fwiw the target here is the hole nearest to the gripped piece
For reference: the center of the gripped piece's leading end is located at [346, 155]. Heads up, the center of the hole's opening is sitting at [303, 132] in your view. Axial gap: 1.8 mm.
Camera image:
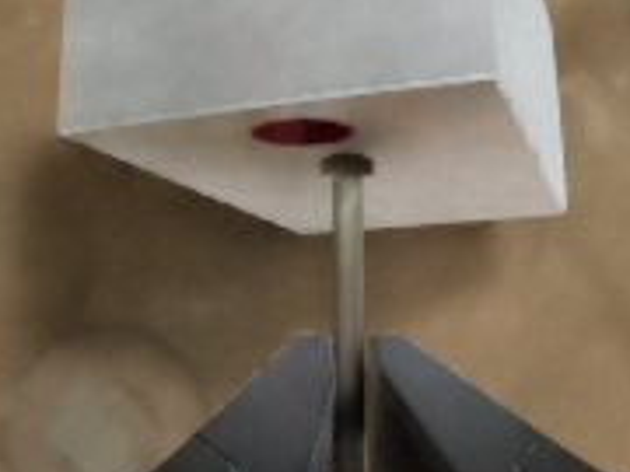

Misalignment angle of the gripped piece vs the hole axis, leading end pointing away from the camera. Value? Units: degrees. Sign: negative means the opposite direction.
0
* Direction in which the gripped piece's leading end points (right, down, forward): [0.00, -0.98, 0.18]
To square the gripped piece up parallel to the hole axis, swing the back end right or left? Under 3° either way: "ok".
ok
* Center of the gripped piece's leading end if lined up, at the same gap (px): [303, 147]
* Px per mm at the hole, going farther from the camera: 2.2
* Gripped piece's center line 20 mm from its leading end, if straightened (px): [349, 317]
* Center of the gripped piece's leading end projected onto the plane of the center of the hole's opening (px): [346, 141]
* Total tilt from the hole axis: 0°
